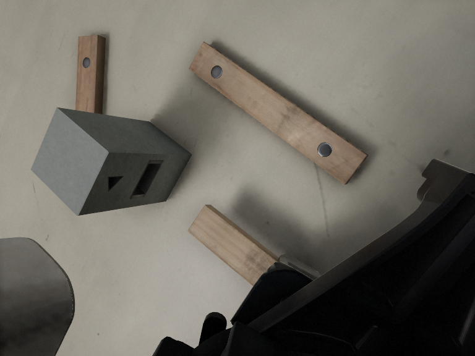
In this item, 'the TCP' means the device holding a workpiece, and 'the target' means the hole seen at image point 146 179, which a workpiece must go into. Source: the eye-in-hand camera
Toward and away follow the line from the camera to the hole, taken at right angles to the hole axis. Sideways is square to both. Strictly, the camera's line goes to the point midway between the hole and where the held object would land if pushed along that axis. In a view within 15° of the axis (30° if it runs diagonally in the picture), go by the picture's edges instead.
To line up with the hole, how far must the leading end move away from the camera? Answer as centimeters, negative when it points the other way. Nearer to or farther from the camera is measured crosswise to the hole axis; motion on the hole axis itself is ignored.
-1.0

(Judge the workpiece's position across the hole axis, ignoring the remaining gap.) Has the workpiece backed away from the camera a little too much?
Yes

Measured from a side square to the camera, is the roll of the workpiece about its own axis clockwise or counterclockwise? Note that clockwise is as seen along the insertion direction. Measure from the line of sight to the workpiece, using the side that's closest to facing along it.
Counterclockwise

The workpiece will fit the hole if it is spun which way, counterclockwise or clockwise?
counterclockwise

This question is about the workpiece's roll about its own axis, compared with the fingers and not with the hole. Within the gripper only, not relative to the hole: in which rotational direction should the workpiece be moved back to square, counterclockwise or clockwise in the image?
Counterclockwise

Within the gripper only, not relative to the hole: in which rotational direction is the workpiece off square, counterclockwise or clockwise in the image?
Clockwise

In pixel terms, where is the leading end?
[198, 217]

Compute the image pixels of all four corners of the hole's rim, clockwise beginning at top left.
[149, 163], [161, 163], [144, 194], [132, 195]

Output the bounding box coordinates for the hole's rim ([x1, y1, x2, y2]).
[132, 163, 161, 195]

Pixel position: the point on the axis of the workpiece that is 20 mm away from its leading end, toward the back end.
[226, 240]

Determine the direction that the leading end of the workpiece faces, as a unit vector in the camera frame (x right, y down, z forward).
[-0.77, -0.55, 0.33]

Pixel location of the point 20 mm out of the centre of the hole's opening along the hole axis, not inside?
[172, 201]

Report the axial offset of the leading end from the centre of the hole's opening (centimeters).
3.3

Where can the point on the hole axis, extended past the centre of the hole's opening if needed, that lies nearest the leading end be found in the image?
[190, 216]

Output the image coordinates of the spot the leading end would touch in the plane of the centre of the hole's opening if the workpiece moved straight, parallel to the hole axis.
[156, 182]
